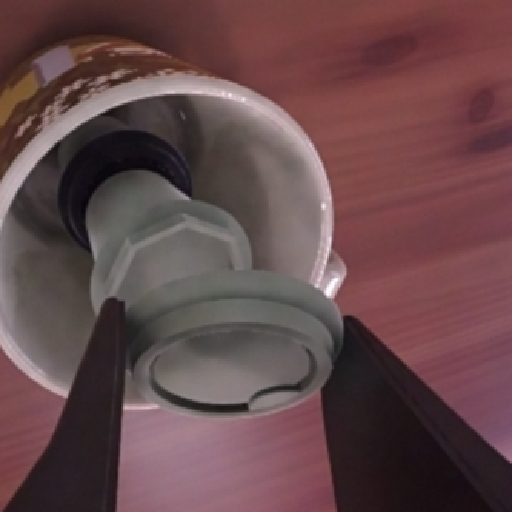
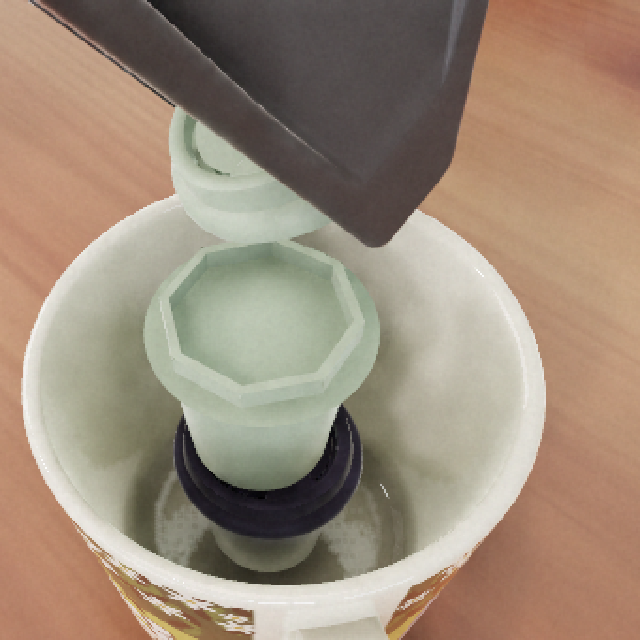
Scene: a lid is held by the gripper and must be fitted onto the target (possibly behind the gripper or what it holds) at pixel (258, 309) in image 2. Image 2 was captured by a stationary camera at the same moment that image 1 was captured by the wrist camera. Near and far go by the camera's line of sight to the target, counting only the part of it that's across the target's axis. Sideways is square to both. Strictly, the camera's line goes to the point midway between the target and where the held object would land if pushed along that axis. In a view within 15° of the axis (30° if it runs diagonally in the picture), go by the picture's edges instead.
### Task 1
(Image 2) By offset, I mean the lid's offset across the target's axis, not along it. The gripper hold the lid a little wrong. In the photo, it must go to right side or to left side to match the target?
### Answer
Left side

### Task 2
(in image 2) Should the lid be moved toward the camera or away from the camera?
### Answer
toward the camera

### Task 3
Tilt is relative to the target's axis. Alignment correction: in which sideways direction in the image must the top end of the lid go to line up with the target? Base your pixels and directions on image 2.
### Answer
Right

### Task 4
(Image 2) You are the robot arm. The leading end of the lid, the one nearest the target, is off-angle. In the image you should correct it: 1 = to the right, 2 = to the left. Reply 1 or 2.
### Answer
2
